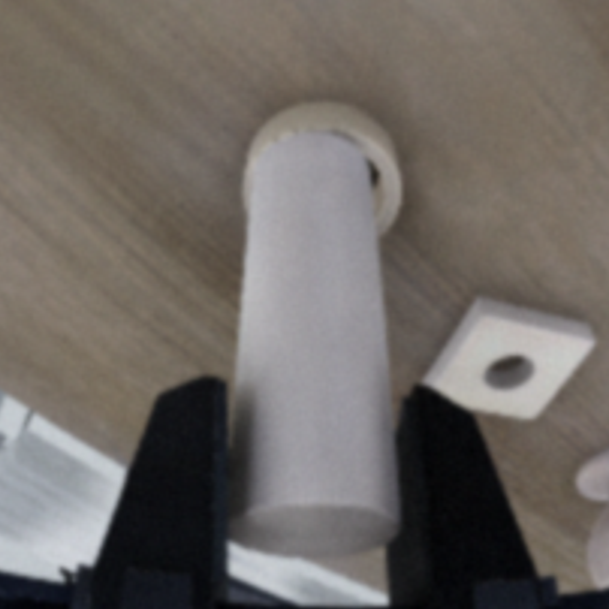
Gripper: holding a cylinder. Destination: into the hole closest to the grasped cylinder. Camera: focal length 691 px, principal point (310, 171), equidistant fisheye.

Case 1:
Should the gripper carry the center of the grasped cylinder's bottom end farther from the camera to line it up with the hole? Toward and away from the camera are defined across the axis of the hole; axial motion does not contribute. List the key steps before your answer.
Leading end at (311, 178), hole at (322, 198)
Gap along the axis ≈ 2.5 mm
Pushed straight in, it lands at (311, 172)
Its miss has a component of 25.3 px closer to the camera
Scale that way ≈ 3.32 px/mm
Offset = 25.3 / 3.32 = 7.6 mm
Final answer: Yes
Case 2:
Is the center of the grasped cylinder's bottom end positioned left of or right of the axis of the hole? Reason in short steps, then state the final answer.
Leading end at (311, 178), hole at (322, 198)
Gap along the axis ≈ 2.5 mm
Pushed straight in, it lands at (311, 172)
Its miss has a component of 10.4 px left
Scale that way ≈ 3.93 px/mm
Offset = 10.4 / 3.93 = 2.6 mm
Final answer: Left
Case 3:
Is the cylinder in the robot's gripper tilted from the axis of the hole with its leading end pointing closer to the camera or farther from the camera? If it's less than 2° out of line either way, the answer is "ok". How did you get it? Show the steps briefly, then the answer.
If it were straight, the cylinder would be seen about 32° from end-on
It's seen about 41° from end-on
Its back end leans 41 - 32 = 9° farther from the camera, so its leading end points closer to the camera
Final answer: Closer
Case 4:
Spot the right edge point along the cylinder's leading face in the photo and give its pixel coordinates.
(370, 177)
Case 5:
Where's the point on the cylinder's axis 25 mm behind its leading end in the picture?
(312, 252)
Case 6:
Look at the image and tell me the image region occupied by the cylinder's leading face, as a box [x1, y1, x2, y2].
[253, 131, 370, 219]
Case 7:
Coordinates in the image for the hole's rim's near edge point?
(322, 141)
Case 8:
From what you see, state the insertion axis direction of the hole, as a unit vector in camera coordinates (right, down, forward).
[0.01, -0.52, 0.86]
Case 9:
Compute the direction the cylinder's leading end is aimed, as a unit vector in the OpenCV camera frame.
[-0.01, -0.65, 0.76]
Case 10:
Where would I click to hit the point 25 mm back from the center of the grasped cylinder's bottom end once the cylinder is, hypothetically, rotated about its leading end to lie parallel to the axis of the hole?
(310, 238)
